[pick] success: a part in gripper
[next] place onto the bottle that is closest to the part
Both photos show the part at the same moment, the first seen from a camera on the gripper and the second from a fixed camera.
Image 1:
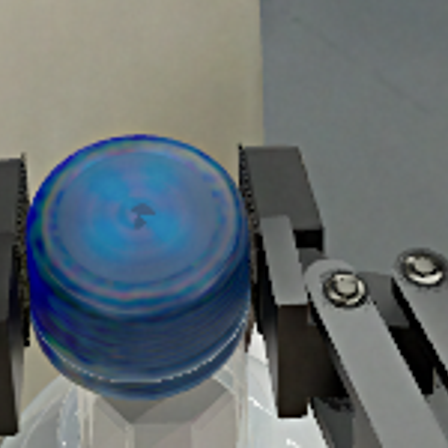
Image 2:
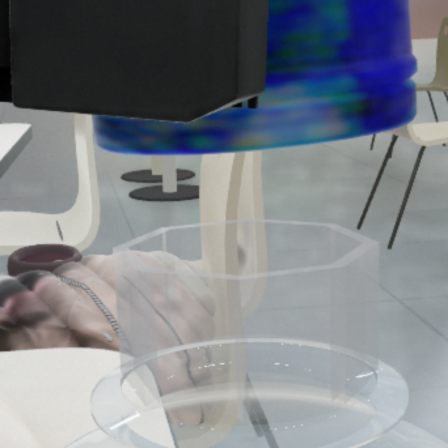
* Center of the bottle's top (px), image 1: (161, 353)
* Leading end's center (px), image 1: (139, 298)
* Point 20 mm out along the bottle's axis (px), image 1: (157, 252)
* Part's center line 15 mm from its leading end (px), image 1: (137, 224)
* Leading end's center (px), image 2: (254, 130)
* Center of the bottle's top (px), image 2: (245, 245)
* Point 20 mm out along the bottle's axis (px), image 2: (238, 37)
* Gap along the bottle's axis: 11.0 mm
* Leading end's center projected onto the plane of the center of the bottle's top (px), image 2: (257, 239)
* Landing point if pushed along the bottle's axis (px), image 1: (142, 353)

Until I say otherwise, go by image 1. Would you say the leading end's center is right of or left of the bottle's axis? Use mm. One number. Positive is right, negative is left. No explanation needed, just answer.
-2.8

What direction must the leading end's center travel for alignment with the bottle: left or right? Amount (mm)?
Right, 2.8 mm

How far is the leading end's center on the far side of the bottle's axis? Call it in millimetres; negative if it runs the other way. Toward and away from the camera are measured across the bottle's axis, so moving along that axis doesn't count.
0.3

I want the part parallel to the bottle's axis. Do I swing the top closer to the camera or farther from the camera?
Farther

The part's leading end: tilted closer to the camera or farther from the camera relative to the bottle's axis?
Farther
